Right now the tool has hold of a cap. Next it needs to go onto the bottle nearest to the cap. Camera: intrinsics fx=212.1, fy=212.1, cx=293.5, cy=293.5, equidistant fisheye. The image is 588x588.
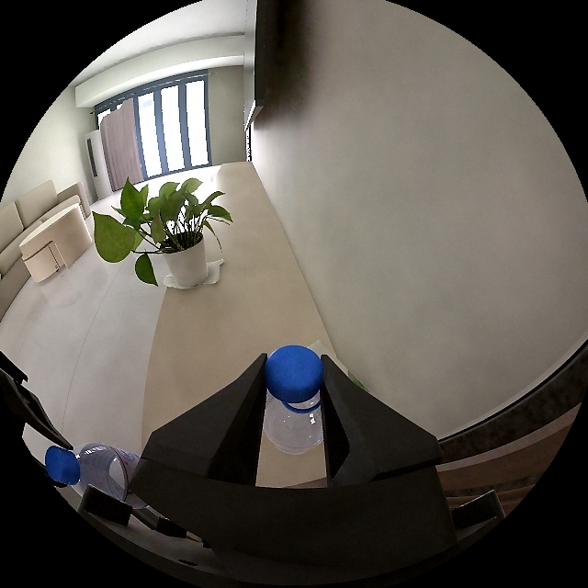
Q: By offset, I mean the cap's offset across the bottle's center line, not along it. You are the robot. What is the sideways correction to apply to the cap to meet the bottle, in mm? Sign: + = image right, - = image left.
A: +5.8 mm

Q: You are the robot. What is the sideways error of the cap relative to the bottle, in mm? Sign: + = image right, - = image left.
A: -5.8 mm

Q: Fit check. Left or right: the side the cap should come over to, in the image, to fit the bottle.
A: Right

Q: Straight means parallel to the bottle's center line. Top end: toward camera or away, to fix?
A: toward

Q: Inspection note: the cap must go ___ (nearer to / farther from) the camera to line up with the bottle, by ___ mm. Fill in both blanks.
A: Farther from, 4.3 mm

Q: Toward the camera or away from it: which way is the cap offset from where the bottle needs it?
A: Toward
